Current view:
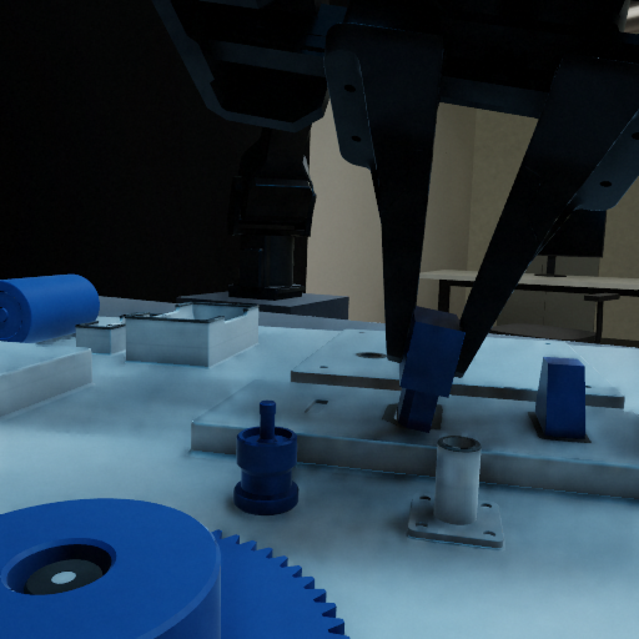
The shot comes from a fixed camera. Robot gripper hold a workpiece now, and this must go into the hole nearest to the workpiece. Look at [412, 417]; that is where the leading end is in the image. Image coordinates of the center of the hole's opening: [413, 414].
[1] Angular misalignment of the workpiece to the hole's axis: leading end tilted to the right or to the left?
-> Left
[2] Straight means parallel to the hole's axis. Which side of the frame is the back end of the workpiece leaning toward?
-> Right
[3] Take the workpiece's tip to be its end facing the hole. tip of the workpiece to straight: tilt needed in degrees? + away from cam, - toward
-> -4°
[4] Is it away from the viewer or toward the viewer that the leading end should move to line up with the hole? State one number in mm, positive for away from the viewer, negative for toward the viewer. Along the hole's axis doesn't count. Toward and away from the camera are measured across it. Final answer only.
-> +10
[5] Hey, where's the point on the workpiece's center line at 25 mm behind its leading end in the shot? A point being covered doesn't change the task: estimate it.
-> [435, 324]
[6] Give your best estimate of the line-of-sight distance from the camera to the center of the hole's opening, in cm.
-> 16.8 cm
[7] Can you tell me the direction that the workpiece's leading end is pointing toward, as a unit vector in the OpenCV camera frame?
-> [-0.19, 0.96, 0.22]
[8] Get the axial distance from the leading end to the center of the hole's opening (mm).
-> 2 mm
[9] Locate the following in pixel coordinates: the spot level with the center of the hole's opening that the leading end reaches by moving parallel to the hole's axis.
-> [412, 425]
